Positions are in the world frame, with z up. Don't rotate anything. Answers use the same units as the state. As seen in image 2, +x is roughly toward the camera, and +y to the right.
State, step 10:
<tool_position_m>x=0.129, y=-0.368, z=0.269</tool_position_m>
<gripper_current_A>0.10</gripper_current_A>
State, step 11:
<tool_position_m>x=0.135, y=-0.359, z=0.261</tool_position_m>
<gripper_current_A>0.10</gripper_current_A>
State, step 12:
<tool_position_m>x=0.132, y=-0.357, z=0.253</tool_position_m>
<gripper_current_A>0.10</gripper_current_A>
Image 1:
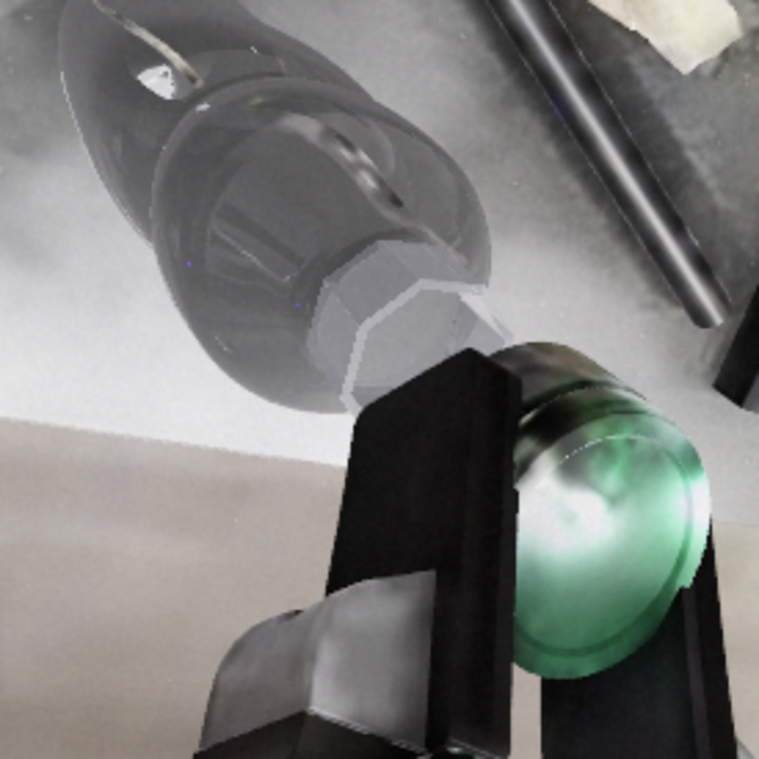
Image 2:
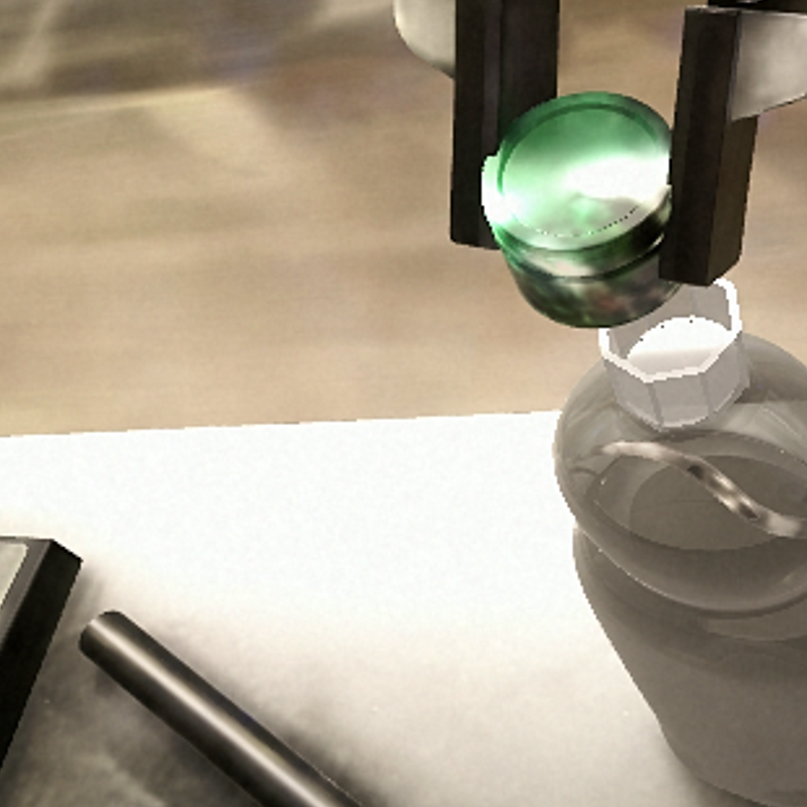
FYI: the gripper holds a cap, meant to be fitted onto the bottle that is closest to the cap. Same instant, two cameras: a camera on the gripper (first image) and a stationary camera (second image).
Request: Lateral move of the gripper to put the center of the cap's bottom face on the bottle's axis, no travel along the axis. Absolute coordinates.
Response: x=0.138, y=-0.349, z=0.253
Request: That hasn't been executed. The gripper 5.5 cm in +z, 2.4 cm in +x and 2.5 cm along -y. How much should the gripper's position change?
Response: x=0.024, y=-0.025, z=0.055
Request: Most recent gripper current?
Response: 0.10 A
